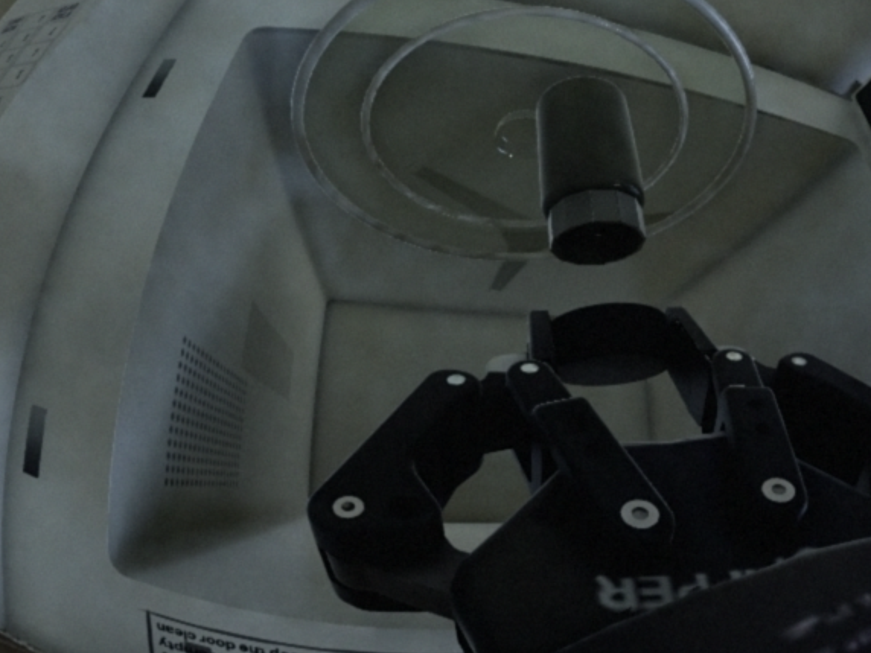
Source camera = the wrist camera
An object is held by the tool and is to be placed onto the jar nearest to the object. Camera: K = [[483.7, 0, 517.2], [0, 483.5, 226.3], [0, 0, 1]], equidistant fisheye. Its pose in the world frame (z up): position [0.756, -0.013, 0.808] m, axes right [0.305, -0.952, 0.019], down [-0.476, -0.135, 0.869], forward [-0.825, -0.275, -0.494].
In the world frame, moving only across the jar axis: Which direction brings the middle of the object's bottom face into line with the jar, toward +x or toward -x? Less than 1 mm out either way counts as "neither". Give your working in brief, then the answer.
Move to the right ≈ -0.3 mm, along [0.49, -0.87, 0.00]
Move further from the camera ≈ 2.7 mm, along [-0.87, -0.49, 0.00]
x: -0.3 × 0.49 + 2.7 × -0.87 = -2.5 mm
=> -x
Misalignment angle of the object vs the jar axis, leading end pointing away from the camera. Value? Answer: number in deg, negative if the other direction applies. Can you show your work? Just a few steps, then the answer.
Leading end at [607, 325]
10 mm back along its center line: [609, 352]
If it were straight, that would be at [609, 352]
The difference has a component of 0.4 px nearer to the camera
At about 0.71 px/mm, that's 0.4 / 0.71 = 0.6 mm
Its back end leans asin(0.6 / 10) = 3° that way, so its leading end points further from the camera
=> 3
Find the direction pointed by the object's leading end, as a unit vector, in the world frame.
[-0.04, -0.03, -1.00]
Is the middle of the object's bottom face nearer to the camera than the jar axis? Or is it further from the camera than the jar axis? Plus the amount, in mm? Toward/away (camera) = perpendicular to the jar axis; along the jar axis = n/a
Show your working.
Leading end at [607, 325], jar at [598, 245]
Gap along the axis ≈ 32.8 mm
Pushed straight on, it lands at [598, 241]
Its miss has a component of 3.3 px nearer to the camera
Scale that way ≈ 1.2 px/mm
Offset = 3.3 / 1.2 = 2.8 mm
=> nearer, 2.8 mm
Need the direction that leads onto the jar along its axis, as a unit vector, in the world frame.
[0.00, 0.00, -1.00]
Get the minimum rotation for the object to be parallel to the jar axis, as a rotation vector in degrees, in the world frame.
[2, -3, 0]
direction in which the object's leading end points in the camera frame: [0.00, -0.84, 0.54]
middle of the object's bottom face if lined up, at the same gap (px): [606, 327]
